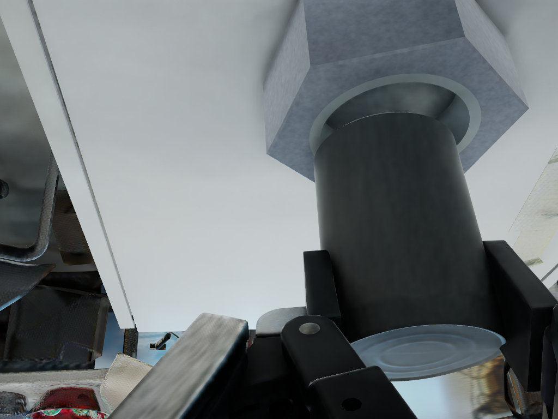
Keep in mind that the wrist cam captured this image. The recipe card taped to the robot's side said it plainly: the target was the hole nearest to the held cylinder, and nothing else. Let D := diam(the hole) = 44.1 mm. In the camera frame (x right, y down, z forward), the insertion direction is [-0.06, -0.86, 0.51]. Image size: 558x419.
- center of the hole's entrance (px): (393, 133)
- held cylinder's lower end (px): (383, 155)
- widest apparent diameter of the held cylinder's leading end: 143 px
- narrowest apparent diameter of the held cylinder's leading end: 81 px
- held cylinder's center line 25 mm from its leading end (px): (395, 227)
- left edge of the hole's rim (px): (321, 148)
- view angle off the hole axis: 54°
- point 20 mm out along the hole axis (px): (404, 190)
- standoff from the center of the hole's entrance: 4 mm
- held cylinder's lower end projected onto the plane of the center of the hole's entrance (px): (381, 145)

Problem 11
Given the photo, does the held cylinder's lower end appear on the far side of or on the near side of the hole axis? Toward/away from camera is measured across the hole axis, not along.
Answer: far side

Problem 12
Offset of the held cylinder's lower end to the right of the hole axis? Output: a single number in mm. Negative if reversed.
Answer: -4

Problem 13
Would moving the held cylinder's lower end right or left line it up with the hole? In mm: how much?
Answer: 4 mm right

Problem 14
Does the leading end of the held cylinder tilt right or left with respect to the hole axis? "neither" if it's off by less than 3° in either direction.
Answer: neither
